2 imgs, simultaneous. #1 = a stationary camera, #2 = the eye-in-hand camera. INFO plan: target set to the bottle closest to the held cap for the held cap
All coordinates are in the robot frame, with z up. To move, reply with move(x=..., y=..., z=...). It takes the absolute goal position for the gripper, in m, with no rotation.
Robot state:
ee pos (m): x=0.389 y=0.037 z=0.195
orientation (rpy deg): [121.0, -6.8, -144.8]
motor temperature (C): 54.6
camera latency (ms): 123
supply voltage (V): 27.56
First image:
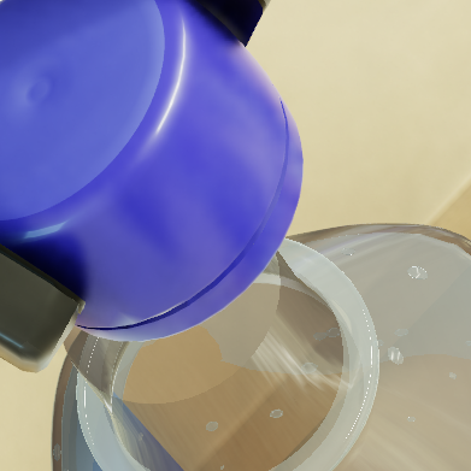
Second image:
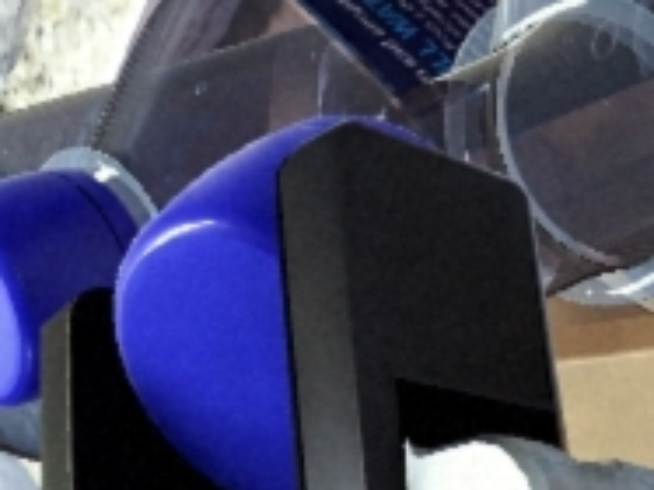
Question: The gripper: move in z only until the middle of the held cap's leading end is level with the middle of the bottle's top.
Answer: move(x=0.389, y=0.037, z=0.188)
